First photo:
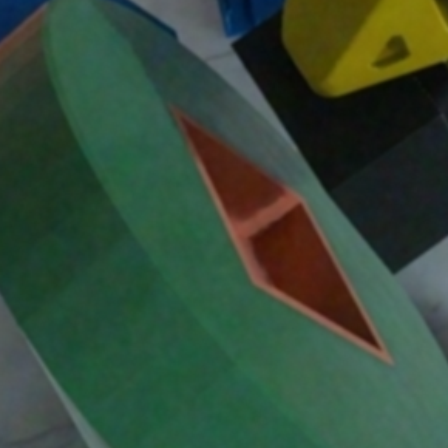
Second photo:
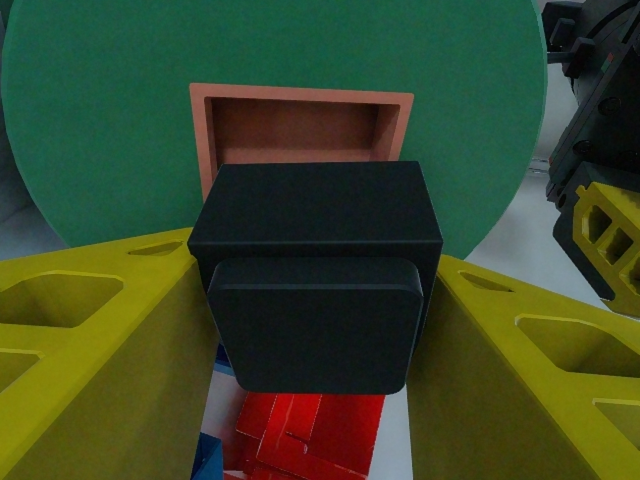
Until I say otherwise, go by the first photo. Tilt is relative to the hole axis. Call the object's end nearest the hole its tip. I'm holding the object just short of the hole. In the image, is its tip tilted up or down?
Up

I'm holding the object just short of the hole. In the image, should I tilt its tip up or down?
Down

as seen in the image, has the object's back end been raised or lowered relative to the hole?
it's been lowered.

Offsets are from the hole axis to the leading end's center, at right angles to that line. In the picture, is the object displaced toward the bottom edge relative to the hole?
No

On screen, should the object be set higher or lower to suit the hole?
lower

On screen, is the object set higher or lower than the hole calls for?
higher

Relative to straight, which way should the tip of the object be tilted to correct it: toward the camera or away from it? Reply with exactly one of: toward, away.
away

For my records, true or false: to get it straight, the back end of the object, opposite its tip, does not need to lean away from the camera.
True
